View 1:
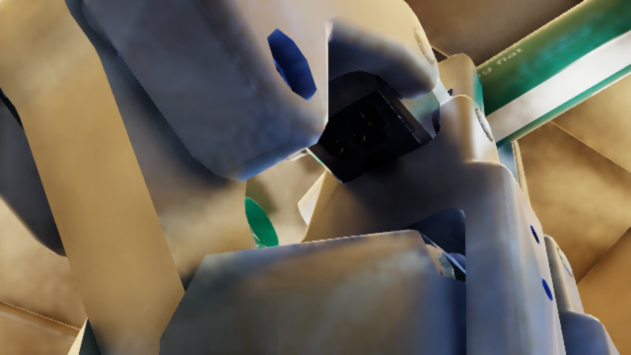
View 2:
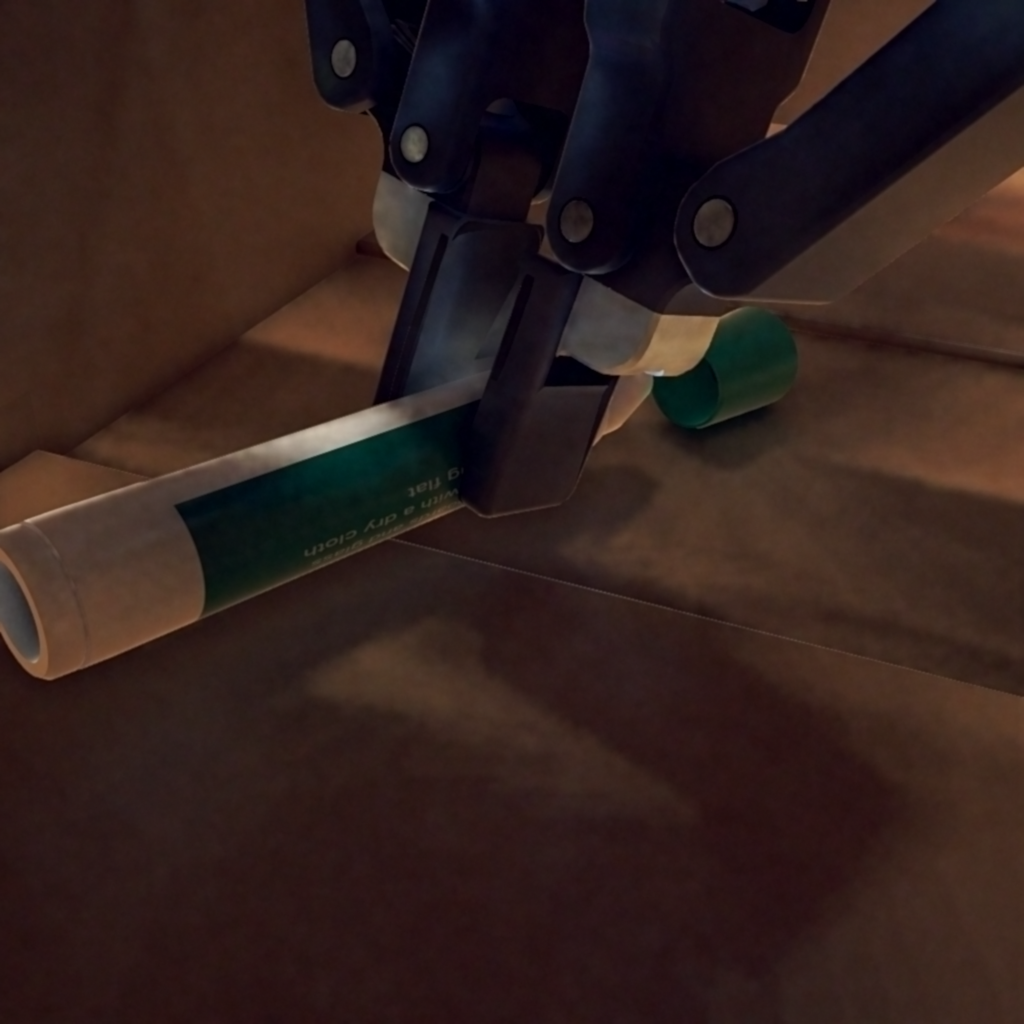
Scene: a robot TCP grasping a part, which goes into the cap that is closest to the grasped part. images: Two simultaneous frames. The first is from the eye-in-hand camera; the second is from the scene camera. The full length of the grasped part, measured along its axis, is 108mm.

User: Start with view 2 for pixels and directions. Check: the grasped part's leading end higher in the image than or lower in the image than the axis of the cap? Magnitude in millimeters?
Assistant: higher, 4.9 mm
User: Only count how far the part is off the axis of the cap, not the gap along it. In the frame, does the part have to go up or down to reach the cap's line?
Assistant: It has to go down in the frame.
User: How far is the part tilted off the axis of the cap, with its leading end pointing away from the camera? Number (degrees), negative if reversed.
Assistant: 0
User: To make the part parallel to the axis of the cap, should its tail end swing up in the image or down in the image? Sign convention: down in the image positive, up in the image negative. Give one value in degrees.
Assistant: 1
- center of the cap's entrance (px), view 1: [260, 224]
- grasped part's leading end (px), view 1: [307, 217]
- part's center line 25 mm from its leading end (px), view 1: [399, 161]
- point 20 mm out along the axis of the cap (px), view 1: [329, 180]
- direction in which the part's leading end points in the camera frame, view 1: [-0.83, 0.51, 0.22]
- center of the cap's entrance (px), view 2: [684, 386]
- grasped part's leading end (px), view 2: [634, 376]
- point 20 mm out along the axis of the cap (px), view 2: [614, 416]
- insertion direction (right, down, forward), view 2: [0.69, -0.33, 0.64]
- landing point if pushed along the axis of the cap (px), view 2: [674, 360]
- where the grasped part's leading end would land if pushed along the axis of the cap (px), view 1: [268, 241]
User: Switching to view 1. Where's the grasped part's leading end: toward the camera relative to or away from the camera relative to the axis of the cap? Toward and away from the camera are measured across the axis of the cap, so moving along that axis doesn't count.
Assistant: toward
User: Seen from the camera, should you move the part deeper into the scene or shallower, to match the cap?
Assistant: Deeper
